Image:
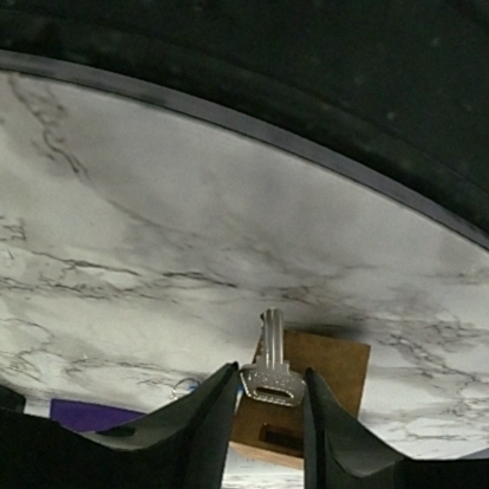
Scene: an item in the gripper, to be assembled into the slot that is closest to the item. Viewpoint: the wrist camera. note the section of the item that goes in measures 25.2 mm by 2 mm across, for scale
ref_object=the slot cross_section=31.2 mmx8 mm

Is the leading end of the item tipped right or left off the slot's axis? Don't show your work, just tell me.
left

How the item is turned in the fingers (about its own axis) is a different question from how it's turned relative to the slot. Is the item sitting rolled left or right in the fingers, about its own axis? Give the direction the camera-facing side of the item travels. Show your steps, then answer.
Across its leading end, its midline runs from (248, 395) to (298, 405)
Square in the fingers, that would run from (247, 399) to (299, 402)
So it's rolled about 9° left
Answer: left

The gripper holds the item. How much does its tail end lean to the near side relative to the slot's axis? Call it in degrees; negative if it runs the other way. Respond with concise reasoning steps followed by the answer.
If it were straight, the item would be seen about 21° from end-on
It's seen about 33° from end-on
Its tail end leans 33 - 21 = 12° to the far side, so its leading end points to the near side
Answer: -12

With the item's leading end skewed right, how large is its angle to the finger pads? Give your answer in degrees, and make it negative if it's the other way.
+1

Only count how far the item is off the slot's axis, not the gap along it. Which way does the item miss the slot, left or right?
left

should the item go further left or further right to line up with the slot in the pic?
further right

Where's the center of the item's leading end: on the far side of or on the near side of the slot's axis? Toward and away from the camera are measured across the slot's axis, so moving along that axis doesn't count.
far side

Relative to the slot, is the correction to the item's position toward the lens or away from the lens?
Toward the lens
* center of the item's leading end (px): (273, 400)
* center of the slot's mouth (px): (296, 440)
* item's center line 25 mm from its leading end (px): (272, 362)
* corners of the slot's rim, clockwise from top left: (262, 422), (336, 438), (331, 457), (257, 440)
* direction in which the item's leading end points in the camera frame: [-0.03, 0.71, 0.70]
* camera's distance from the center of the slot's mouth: 16.1 cm

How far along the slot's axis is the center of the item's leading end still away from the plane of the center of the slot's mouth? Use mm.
Can't tell exactly when looking along the axis: roughly 0 to 14 mm. A side view would settle it.
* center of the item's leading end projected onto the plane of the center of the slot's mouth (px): (275, 406)
